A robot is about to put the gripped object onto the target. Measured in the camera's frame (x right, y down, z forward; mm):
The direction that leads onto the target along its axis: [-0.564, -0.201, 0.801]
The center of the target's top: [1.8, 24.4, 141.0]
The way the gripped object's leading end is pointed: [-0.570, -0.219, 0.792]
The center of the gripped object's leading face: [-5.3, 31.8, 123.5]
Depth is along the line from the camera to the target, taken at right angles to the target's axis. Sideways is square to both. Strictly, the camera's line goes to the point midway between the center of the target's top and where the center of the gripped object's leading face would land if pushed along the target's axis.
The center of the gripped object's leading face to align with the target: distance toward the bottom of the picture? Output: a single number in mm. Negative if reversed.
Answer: -13.1
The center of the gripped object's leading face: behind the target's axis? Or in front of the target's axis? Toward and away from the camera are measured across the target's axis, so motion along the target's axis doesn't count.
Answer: In front
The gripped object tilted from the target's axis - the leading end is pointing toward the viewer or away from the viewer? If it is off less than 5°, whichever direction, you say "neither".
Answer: neither
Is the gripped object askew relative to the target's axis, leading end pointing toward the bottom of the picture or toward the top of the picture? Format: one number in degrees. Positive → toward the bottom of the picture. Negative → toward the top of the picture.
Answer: -1
